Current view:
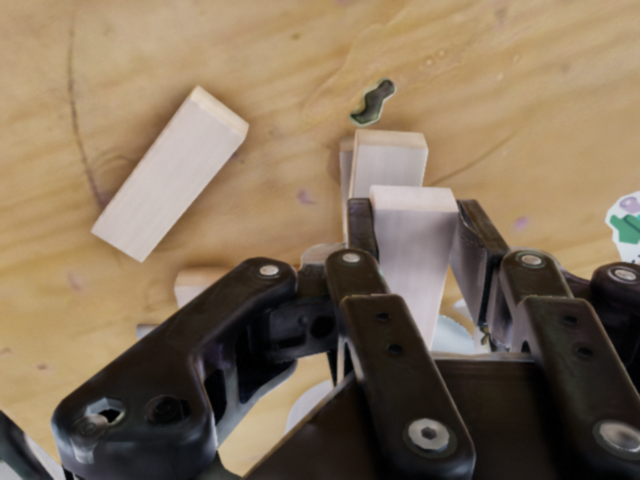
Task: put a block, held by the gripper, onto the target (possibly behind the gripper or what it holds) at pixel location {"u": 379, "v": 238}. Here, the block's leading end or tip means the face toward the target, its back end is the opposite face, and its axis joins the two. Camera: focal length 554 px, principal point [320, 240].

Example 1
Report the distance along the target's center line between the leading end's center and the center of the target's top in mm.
25.2 mm

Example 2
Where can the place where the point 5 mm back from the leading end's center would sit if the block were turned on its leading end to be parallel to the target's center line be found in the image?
[397, 292]

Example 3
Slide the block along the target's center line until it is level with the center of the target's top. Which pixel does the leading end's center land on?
[390, 241]

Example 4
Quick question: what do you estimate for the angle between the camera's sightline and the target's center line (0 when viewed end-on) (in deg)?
34.2

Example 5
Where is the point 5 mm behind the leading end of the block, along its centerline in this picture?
[397, 292]

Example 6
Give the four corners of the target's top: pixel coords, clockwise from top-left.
[356, 143], [429, 148], [398, 316], [338, 312]

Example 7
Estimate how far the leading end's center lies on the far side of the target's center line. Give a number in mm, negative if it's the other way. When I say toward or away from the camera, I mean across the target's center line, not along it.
1.9

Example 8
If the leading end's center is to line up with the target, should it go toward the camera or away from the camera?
toward

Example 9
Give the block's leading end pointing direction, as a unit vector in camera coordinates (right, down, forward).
[0.01, -0.56, 0.83]

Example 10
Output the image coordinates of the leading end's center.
[396, 283]

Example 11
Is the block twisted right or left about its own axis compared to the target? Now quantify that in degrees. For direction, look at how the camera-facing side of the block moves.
1.4° left

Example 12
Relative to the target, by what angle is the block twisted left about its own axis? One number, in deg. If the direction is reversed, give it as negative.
1.4
